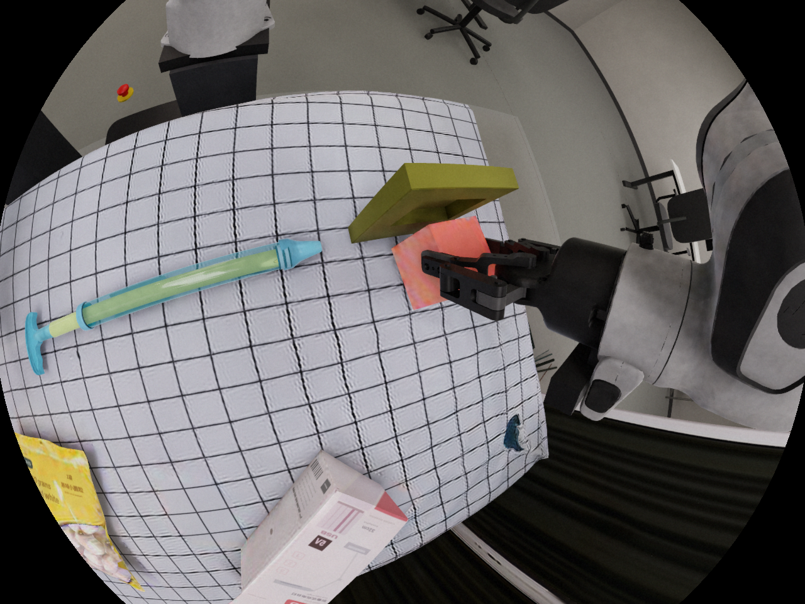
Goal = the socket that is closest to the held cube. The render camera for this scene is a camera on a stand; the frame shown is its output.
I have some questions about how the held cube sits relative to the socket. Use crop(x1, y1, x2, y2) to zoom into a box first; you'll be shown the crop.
crop(370, 140, 560, 330)
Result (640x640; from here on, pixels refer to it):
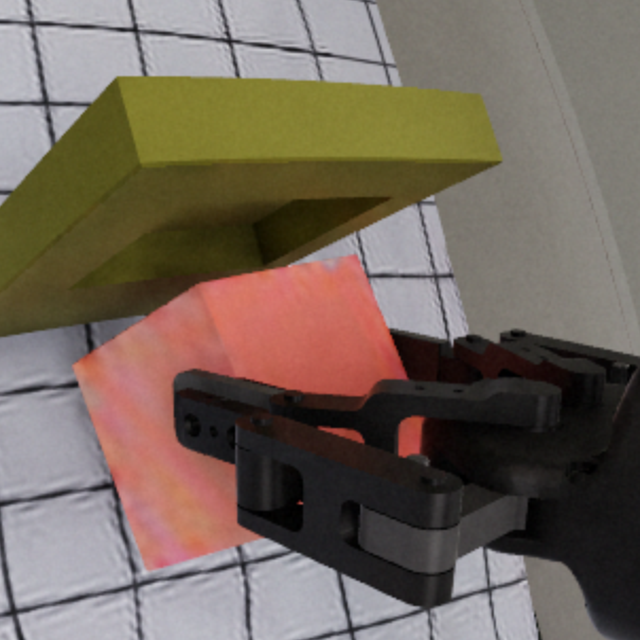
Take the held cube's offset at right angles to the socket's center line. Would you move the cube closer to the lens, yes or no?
Yes
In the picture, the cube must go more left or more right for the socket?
More right
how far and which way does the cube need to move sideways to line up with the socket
8.9 mm right
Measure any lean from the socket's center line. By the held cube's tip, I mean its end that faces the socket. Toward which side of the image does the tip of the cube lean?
Left
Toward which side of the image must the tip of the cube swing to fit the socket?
Right
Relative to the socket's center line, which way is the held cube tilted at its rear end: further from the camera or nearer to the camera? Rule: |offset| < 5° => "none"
none
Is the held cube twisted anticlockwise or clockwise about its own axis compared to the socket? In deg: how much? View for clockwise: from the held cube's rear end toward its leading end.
8° clockwise
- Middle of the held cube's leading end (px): [215, 306]
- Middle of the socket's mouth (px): [229, 241]
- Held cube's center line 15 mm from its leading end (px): [232, 350]
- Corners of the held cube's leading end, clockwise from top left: [70, 364], [195, 280], [362, 252], [230, 325]
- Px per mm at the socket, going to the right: 3.5
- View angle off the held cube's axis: 80°
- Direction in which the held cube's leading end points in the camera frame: [-0.35, -0.94, -0.02]
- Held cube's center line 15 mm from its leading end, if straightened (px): [227, 352]
